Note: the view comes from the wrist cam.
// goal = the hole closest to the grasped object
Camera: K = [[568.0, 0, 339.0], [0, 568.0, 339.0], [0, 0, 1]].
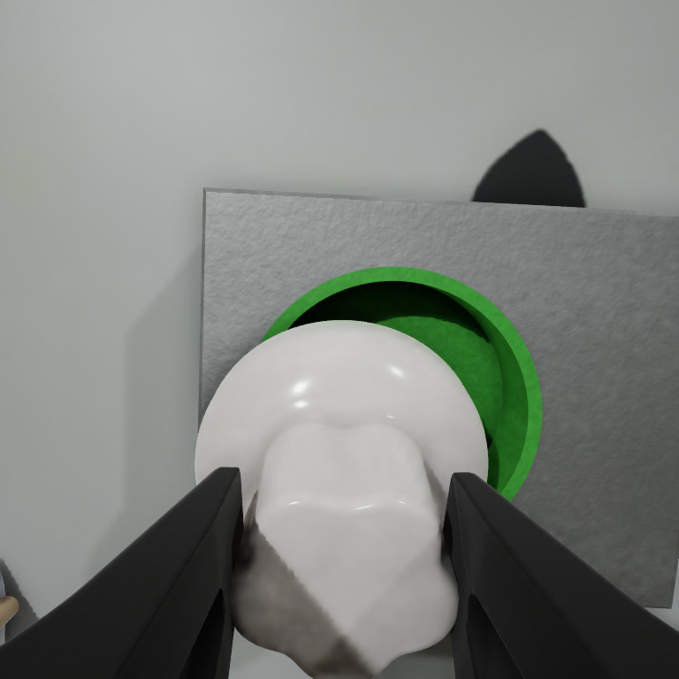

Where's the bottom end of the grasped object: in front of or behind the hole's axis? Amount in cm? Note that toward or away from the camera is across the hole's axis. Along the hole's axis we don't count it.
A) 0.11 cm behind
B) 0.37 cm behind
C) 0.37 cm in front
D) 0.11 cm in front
B
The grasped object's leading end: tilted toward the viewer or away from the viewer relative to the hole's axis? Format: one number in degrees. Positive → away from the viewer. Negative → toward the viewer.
-10
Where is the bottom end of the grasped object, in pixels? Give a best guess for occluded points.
(341, 452)
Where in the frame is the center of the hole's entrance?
(391, 418)
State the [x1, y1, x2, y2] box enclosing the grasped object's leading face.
[203, 319, 477, 567]
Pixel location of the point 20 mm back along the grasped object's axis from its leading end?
(342, 517)
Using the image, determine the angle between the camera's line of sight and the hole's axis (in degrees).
16
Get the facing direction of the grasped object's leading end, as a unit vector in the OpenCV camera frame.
[-0.01, -0.29, 0.96]
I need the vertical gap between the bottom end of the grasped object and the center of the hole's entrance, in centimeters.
0.49
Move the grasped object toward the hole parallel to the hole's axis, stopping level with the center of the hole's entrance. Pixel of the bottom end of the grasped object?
(341, 443)
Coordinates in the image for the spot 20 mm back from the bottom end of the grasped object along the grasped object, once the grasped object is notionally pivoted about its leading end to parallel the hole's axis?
(340, 496)
